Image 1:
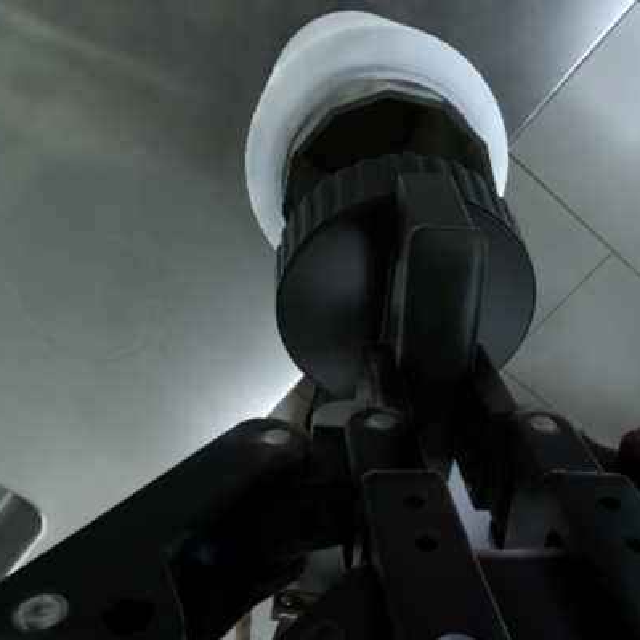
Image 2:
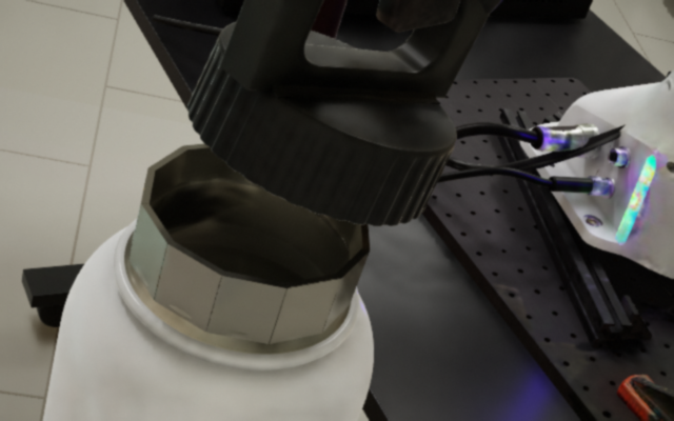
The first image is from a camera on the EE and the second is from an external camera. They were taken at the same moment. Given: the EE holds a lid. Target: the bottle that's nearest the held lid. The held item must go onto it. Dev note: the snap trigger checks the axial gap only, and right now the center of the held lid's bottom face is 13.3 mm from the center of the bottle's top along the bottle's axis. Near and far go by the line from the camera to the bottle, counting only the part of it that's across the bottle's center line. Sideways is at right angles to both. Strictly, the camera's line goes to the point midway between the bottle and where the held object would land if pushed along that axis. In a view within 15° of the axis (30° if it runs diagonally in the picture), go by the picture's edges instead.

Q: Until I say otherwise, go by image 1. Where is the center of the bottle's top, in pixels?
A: (390, 206)

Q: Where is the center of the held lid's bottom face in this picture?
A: (397, 270)

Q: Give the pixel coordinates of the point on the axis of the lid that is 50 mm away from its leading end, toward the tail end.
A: (419, 384)

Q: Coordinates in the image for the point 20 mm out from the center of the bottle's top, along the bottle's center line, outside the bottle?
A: (397, 225)

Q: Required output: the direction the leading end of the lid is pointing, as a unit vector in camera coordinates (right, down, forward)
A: [-0.04, -0.64, 0.76]

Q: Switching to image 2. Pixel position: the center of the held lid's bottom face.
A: (308, 153)

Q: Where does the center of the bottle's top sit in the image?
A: (259, 208)

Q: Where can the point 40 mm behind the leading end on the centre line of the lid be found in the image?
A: (371, 21)

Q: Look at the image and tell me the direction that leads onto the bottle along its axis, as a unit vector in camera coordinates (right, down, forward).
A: [-0.27, 0.78, 0.56]

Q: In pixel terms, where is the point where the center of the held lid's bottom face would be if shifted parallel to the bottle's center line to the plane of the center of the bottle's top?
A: (296, 192)

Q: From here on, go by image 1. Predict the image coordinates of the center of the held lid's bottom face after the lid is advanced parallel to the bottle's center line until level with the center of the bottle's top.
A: (392, 255)

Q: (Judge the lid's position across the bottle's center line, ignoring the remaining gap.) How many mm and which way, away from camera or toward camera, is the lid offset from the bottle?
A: 14.4 mm away from the camera.

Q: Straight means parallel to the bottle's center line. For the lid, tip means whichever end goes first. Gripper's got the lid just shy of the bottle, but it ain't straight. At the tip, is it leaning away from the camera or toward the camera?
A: Toward

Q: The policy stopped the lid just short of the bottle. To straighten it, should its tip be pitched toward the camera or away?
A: Its tip should be pitched away from the camera.

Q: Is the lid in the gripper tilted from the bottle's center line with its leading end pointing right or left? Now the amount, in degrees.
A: right, 4.0°

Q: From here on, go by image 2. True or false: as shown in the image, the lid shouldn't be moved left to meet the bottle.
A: False

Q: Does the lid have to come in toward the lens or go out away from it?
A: in

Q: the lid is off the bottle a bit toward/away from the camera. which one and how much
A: away, 12.4 mm

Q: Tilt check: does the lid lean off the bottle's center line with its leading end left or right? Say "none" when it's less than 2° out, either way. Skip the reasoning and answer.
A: left

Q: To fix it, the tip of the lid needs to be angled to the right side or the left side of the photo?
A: It needs to be angled to the right side.
